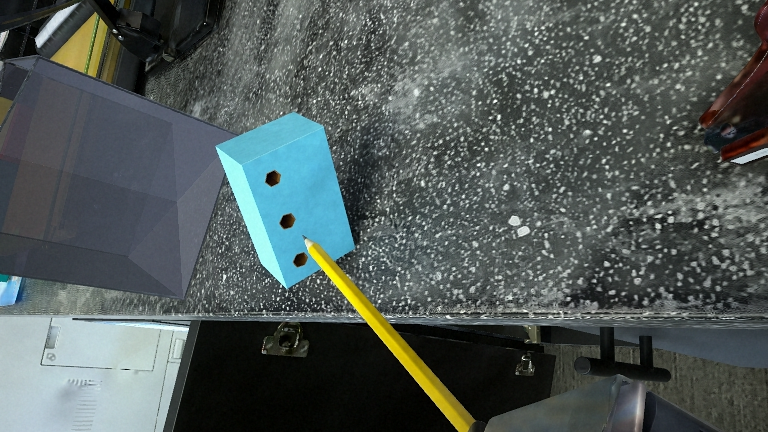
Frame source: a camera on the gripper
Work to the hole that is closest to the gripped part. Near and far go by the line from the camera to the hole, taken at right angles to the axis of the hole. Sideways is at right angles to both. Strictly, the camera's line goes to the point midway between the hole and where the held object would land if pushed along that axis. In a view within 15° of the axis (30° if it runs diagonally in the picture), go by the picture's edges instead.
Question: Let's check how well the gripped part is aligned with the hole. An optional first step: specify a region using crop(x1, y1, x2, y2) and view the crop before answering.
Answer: crop(260, 190, 360, 290)
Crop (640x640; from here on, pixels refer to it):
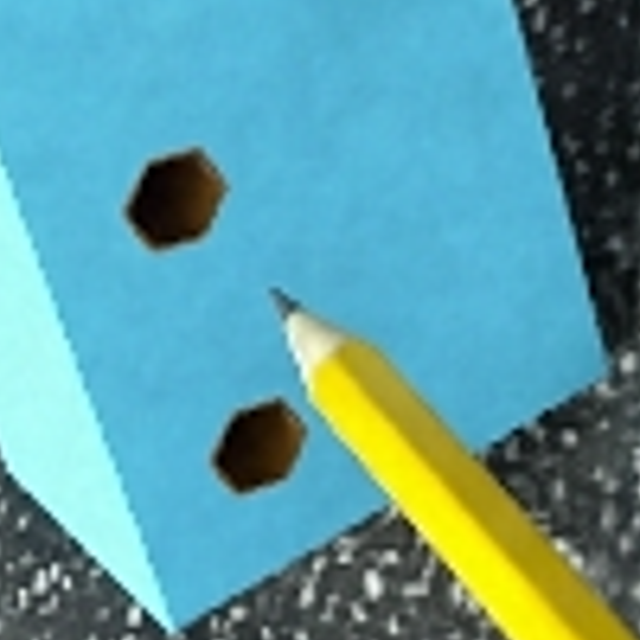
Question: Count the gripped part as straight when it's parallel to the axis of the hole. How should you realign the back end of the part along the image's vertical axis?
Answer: Tilt it up
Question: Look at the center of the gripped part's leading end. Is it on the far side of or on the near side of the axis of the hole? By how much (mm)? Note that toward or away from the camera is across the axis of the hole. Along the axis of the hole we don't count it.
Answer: far side, 3.6 mm
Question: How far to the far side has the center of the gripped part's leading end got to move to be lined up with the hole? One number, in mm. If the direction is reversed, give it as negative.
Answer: -3.6
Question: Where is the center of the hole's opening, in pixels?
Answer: (175, 200)
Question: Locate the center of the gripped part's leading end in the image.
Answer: (272, 290)
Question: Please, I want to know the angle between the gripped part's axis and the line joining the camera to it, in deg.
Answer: 38 degrees
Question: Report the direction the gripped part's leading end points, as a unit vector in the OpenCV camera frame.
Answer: [-0.52, -0.44, 0.73]
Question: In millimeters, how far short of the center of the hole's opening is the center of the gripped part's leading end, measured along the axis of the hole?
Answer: 13.3 mm
